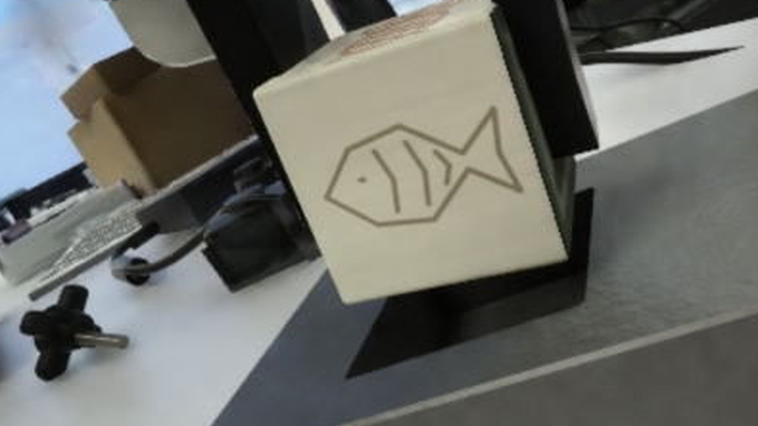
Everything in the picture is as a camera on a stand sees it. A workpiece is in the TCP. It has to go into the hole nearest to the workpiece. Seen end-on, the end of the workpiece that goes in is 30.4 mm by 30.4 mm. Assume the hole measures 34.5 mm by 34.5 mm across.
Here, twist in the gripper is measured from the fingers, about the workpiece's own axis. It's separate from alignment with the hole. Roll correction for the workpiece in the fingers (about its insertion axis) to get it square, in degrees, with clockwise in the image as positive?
-2°
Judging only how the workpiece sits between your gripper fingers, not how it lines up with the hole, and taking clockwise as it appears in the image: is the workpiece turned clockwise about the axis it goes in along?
Yes
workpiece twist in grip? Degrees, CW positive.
+2°
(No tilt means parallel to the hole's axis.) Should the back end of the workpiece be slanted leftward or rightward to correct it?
It should be slanted leftward.
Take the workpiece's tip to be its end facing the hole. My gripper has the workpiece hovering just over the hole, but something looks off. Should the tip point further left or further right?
Further right.
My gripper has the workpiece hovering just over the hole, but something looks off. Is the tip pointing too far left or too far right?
Too far left.
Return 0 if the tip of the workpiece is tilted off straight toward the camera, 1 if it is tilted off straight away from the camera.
1
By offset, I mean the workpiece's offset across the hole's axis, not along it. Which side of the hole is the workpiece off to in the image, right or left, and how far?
Right, 1.9 mm
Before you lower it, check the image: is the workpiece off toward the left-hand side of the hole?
No
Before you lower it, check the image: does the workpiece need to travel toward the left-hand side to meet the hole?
Yes
